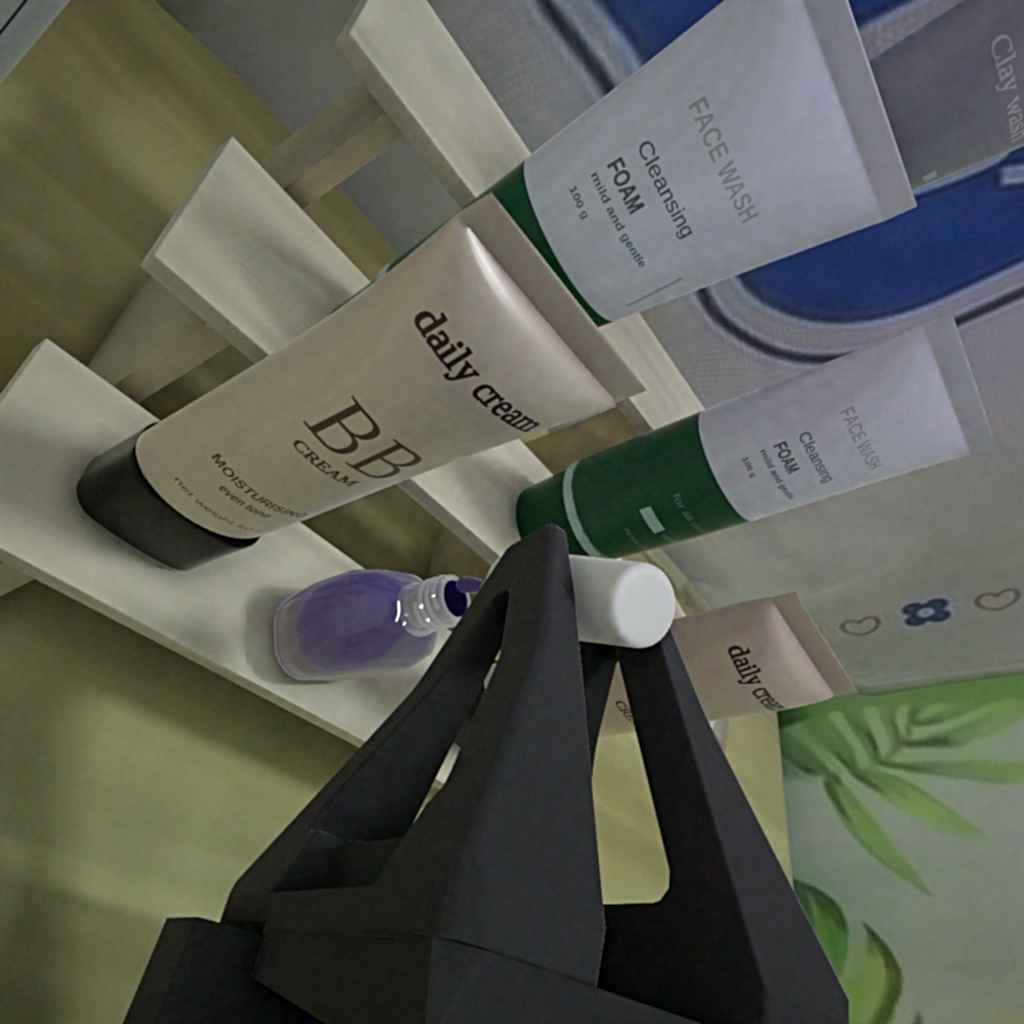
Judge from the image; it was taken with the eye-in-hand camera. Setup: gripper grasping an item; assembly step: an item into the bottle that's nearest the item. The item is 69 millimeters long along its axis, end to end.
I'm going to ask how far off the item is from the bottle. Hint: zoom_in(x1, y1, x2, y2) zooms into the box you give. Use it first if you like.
zoom_in(390, 530, 510, 650)
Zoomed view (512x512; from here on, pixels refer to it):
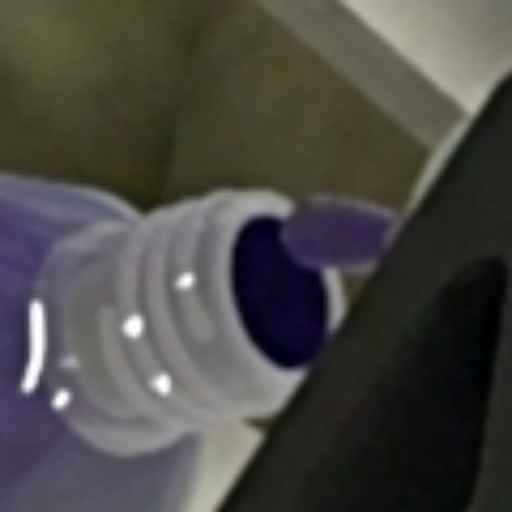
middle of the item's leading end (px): [304, 230]
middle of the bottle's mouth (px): [282, 291]
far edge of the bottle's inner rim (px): [327, 277]
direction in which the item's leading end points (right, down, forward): [-0.50, 0.03, 0.87]
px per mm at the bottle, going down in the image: 17.7
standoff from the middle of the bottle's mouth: 2.7 mm
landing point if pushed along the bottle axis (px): [267, 241]
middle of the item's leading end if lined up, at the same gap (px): [319, 280]
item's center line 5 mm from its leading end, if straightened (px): [374, 209]

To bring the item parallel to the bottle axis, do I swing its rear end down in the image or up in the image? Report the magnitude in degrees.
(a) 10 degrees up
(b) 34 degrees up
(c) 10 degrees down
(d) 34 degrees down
a

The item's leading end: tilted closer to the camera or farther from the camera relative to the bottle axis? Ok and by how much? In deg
farther, 29 degrees
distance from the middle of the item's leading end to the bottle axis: 2.9 mm
